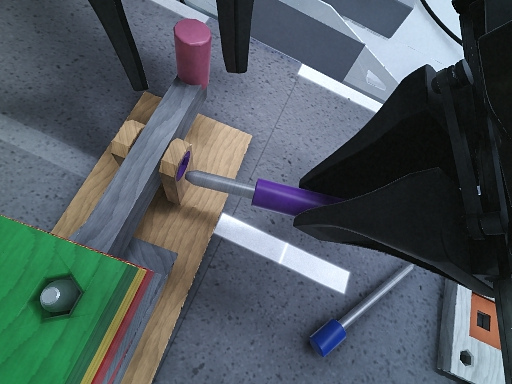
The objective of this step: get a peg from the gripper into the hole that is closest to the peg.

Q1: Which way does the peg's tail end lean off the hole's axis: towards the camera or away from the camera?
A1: towards
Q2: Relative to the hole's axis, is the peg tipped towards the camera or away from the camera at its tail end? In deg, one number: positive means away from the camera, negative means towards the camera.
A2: -4.2
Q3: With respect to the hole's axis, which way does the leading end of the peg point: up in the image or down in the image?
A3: down
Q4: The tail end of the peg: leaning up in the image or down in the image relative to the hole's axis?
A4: up
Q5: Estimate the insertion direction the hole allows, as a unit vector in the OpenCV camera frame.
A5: [-0.92, -0.37, -0.07]
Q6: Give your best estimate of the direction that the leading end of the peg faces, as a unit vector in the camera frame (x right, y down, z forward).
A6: [-0.97, -0.24, 0.00]
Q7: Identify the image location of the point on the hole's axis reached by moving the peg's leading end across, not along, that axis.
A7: [189, 168]
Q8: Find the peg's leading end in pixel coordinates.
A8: [186, 175]
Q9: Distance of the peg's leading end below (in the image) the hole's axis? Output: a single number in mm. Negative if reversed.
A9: 3.8
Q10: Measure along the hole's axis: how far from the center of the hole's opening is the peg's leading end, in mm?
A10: 3.4 mm
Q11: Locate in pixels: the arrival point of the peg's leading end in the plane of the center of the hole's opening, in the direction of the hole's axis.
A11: [179, 172]
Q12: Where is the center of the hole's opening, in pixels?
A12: [182, 166]
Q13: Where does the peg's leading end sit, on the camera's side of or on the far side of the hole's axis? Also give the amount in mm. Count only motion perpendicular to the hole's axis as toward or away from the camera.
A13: Can't tell exactly from this view: probably between 7.0 mm to the camera's side and 3.0 mm to the far side. A closer look or another angle would help.
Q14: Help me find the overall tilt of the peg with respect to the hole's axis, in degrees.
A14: 9.0
